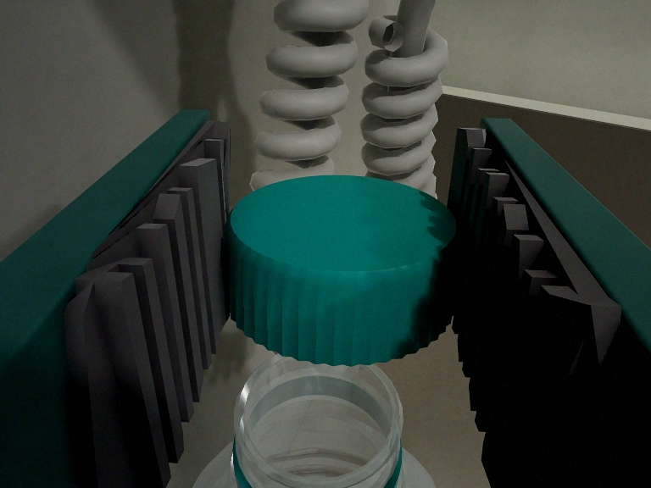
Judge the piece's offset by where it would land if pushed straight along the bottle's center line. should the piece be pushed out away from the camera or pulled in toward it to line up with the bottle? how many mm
pulled in toward the camera, 2.6 mm

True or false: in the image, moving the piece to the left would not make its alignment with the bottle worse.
True

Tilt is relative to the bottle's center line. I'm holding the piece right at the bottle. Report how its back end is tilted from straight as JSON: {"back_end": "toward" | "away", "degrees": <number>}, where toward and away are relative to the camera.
{"back_end": "away", "degrees": 11}

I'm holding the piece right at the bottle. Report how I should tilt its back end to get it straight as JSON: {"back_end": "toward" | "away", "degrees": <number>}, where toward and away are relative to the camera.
{"back_end": "toward", "degrees": 11}
